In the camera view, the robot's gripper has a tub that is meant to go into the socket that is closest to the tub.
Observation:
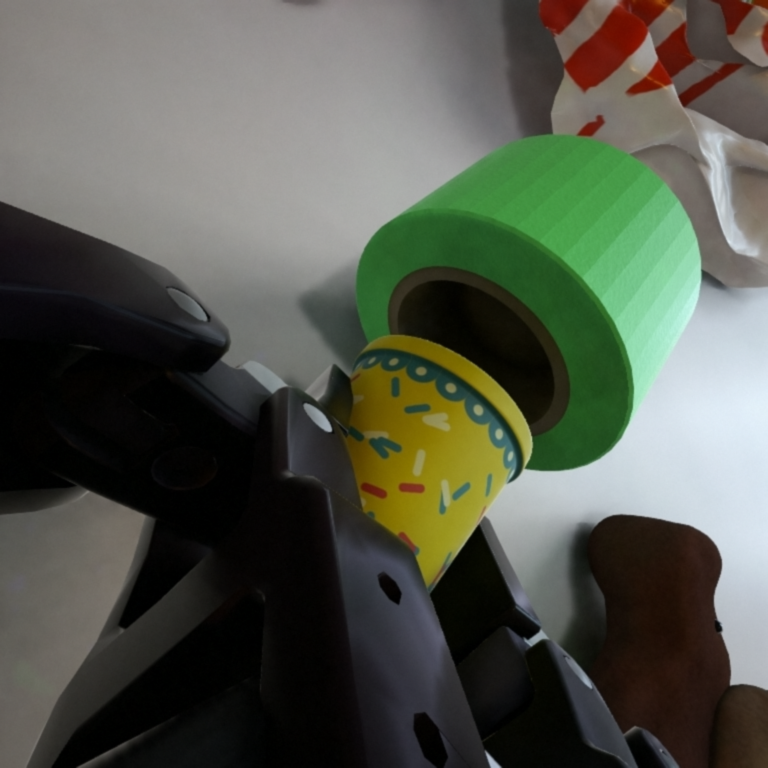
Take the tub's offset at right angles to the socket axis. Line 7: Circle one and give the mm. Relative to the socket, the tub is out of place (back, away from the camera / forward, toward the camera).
Forward, toward the camera, 2.2 mm
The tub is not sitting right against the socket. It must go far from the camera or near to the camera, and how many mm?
Far from the camera, by 2.2 mm.
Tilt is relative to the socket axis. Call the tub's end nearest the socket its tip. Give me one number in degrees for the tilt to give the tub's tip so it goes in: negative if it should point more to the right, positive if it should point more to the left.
-5.8°
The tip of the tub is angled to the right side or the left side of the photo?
It is angled to the left side.
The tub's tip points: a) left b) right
a
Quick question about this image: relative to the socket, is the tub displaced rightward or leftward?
It's displaced rightward.
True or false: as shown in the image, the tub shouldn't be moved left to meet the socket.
False
